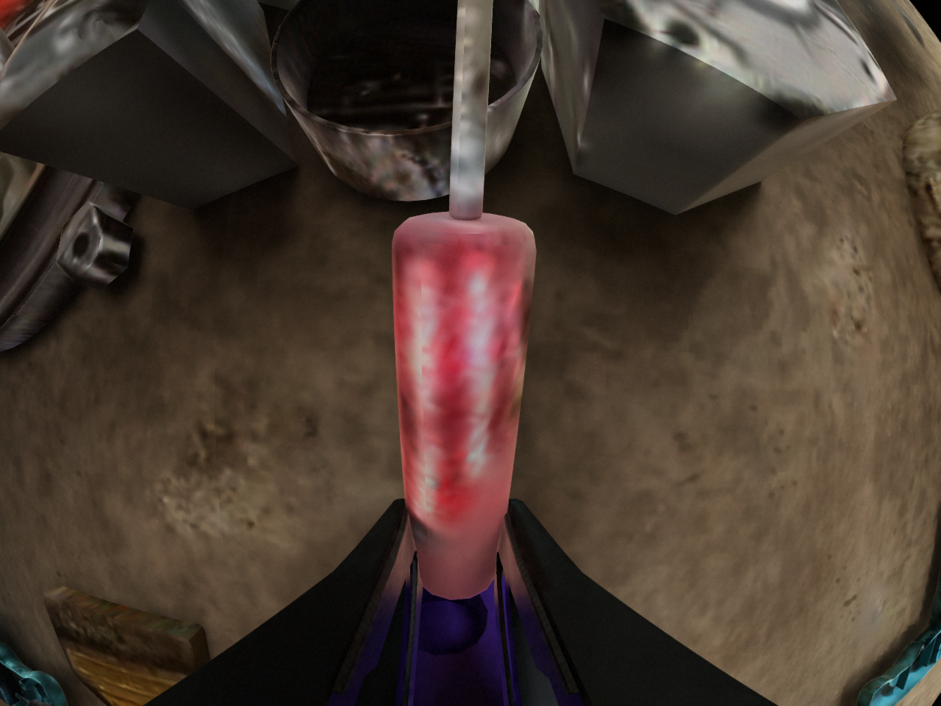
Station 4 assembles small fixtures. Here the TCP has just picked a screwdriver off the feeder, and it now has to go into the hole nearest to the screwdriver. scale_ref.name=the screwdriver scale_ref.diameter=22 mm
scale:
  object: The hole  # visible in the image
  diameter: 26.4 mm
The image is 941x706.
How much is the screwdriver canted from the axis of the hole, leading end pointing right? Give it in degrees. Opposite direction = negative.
+1
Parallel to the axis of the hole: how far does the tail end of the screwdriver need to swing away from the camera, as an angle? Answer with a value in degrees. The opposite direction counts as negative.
+1
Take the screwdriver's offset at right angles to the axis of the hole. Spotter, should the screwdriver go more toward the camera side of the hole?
Yes
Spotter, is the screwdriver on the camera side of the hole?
No
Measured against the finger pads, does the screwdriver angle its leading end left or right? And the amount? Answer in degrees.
2° left
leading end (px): (455, 569)
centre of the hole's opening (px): (441, 615)
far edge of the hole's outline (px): (443, 578)
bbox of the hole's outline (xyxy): [395, 579, 487, 654]
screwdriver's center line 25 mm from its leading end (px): (456, 503)
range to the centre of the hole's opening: 13.1 cm
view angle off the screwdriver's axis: 35°
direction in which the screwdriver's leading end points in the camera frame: [-0.04, 0.89, 0.46]
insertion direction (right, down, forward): [-0.06, 0.89, 0.44]
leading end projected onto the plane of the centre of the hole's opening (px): (452, 608)
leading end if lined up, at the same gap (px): (442, 576)
